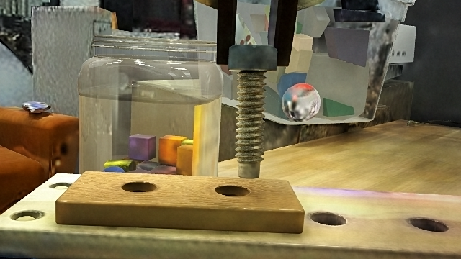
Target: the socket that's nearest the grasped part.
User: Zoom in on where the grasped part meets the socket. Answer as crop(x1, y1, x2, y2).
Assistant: crop(160, 79, 340, 259)
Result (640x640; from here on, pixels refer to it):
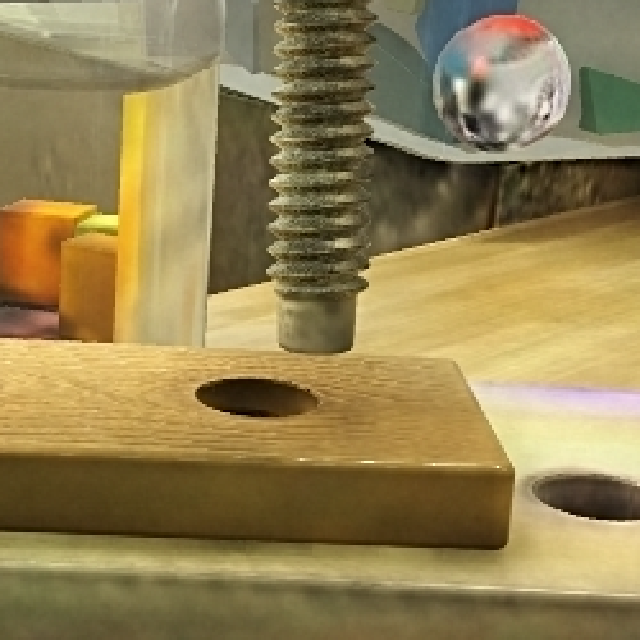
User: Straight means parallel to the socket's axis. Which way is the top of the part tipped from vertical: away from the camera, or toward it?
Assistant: away
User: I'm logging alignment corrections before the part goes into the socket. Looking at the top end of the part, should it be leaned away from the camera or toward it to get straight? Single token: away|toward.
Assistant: toward
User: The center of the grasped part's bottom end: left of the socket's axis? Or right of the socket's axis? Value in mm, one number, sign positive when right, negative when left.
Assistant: 6
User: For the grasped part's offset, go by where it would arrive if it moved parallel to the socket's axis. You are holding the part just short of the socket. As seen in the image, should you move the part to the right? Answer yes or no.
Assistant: No
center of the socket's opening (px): (258, 396)
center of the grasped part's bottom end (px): (315, 349)
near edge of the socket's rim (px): (256, 416)
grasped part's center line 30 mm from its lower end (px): (324, 77)
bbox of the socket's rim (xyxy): [197, 378, 318, 416]
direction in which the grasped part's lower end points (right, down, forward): [-0.03, 1.00, 0.09]
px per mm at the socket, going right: 9.0
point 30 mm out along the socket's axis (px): (273, 128)
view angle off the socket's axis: 73°
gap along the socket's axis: 6 mm
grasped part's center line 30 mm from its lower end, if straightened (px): (333, 79)
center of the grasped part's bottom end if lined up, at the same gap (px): (261, 348)
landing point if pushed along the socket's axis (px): (312, 398)
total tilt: 5°
